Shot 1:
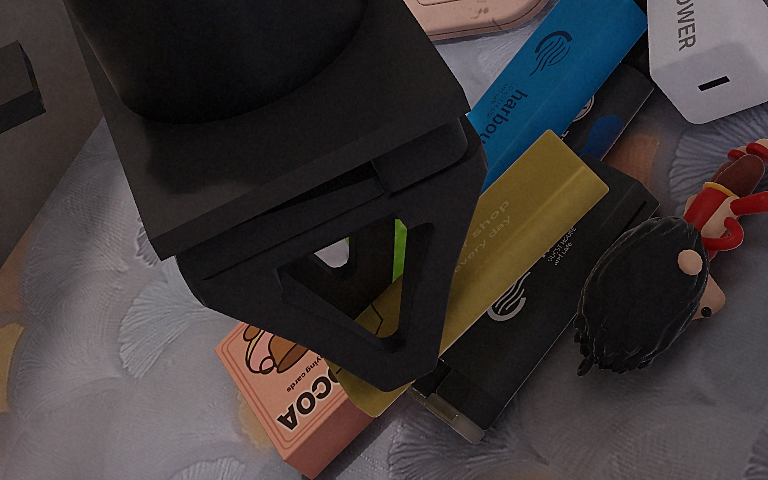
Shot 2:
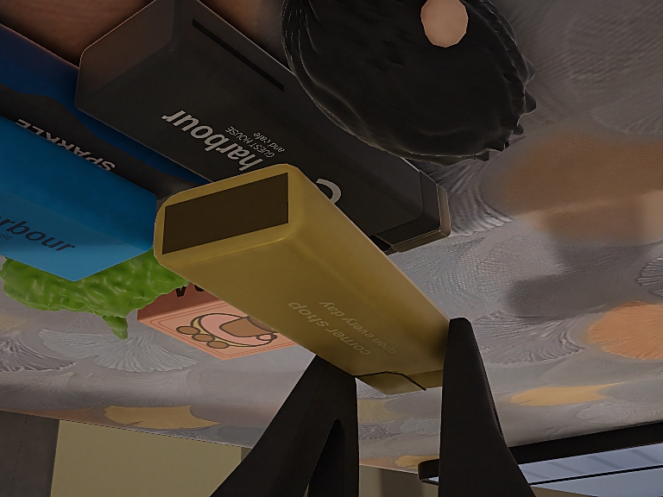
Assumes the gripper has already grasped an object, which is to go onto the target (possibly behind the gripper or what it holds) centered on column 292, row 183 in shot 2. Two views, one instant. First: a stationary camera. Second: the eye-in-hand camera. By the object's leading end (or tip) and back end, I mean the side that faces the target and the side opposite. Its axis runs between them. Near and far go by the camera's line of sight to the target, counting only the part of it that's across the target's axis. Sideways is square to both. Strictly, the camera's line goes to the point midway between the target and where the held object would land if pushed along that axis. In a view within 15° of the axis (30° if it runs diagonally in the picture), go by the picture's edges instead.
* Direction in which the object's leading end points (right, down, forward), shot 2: [-0.03, -0.90, 0.42]
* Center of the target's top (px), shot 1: (518, 284)

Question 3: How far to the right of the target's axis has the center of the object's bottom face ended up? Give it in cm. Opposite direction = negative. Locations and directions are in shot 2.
0.9

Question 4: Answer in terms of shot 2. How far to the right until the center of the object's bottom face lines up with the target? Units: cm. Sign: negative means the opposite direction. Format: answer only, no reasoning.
-0.9
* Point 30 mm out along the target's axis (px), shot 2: (294, 337)
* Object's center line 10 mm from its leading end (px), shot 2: (349, 329)

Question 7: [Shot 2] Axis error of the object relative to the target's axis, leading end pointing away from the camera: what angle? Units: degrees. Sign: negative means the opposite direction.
-1
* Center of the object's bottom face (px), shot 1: (475, 284)
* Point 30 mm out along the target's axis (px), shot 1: (455, 226)
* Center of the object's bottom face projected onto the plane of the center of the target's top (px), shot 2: (342, 190)
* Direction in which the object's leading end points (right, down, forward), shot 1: [0.59, 0.49, 0.65]

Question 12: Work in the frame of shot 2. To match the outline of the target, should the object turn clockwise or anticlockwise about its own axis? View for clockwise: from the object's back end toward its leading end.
Anticlockwise
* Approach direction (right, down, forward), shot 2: [-0.04, -0.90, 0.44]
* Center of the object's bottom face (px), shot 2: (346, 276)

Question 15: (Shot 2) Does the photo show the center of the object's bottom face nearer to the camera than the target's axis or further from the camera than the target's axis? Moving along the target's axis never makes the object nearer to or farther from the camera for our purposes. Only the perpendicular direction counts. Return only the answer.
Further
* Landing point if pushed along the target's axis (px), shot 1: (512, 318)
